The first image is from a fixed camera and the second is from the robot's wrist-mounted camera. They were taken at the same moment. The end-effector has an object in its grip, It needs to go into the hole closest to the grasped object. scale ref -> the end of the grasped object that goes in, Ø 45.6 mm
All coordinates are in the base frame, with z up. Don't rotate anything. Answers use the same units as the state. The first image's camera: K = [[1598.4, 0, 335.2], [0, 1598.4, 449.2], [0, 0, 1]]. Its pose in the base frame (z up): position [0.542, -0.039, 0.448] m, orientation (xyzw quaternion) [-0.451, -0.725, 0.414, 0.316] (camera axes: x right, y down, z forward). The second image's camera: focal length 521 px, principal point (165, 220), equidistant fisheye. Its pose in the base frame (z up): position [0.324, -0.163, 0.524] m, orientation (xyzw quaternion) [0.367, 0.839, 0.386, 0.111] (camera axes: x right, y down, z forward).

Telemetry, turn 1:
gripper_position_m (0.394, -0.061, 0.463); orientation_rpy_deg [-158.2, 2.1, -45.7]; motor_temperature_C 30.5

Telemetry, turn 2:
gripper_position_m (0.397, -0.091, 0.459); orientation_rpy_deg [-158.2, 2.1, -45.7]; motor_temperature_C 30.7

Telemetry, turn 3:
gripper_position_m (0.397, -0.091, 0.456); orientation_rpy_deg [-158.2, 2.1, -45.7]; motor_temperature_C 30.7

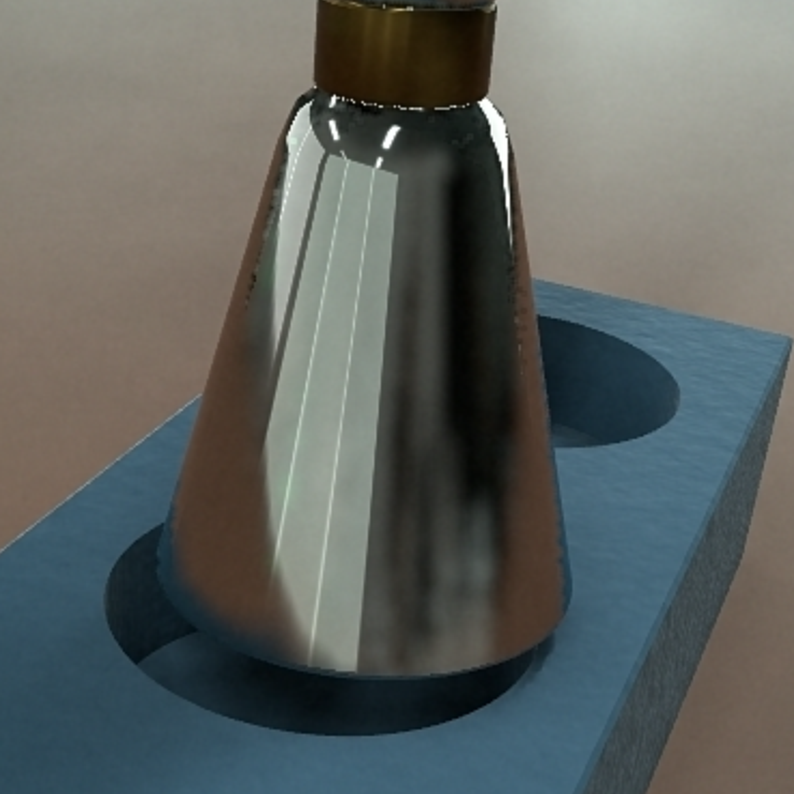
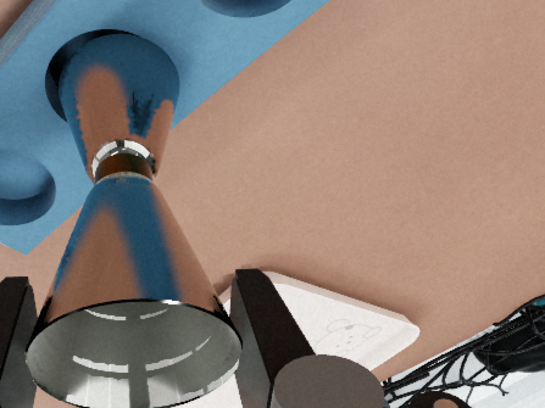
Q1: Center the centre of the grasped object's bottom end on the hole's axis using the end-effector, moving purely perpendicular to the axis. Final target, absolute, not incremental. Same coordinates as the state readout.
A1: (0.400, -0.094, 0.456)

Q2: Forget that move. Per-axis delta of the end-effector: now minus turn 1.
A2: (0.003, -0.030, -0.007)
